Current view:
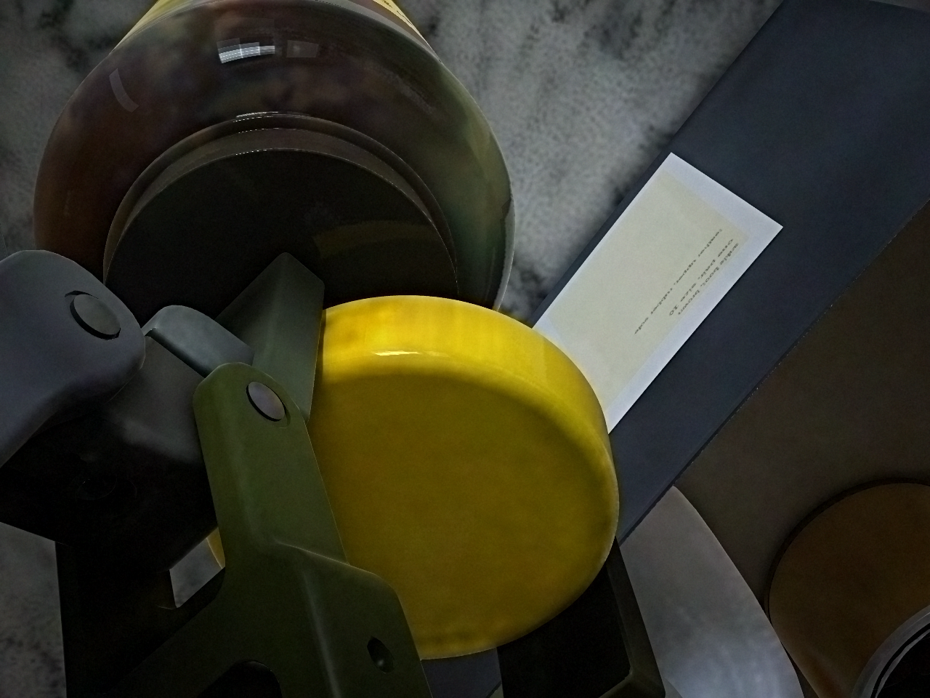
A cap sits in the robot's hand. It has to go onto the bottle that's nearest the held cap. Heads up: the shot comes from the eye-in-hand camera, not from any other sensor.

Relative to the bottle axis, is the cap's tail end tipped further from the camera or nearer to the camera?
Further

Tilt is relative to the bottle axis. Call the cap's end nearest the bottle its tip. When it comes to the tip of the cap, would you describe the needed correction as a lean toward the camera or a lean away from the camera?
Away

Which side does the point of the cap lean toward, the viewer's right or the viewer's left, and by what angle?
The viewer's right, 9.9°

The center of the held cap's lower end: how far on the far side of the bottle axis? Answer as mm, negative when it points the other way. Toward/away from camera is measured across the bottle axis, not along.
21.8

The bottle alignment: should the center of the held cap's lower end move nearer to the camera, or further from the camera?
Nearer

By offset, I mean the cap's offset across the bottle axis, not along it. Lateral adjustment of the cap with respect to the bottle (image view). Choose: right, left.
Left

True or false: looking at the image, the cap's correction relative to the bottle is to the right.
False

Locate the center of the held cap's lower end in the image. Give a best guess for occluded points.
(413, 458)

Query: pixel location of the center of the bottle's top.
(286, 317)

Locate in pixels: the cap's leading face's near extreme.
(388, 291)

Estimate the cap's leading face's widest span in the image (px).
391

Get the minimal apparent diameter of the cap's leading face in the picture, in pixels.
297

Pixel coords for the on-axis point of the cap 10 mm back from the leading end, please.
(411, 504)

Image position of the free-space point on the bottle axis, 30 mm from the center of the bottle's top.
(289, 415)

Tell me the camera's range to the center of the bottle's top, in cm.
15.2 cm

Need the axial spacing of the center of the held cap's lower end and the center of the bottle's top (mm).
7.4

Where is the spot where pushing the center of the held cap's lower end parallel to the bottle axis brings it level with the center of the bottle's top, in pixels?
(407, 434)

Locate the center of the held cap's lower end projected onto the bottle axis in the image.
(287, 338)
